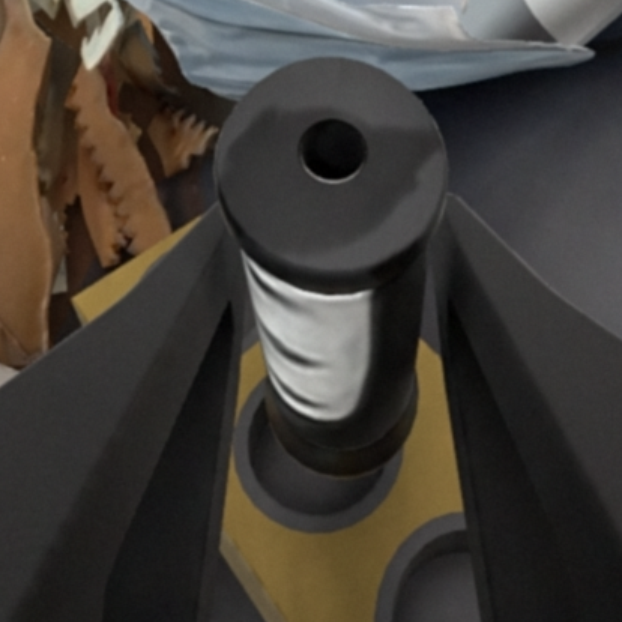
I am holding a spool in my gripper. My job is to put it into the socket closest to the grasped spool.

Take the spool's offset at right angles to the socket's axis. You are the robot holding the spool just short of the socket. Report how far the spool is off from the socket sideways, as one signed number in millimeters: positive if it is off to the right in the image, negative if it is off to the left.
+5.1 mm
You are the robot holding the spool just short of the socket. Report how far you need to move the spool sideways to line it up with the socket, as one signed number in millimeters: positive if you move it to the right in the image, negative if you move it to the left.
-5.1 mm
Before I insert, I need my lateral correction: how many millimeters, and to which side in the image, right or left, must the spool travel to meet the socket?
5.1 mm, left
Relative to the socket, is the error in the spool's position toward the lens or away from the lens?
Toward the lens
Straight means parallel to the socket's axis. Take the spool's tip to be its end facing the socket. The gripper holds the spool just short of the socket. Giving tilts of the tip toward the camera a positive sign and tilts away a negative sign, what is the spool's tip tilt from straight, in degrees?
-8°
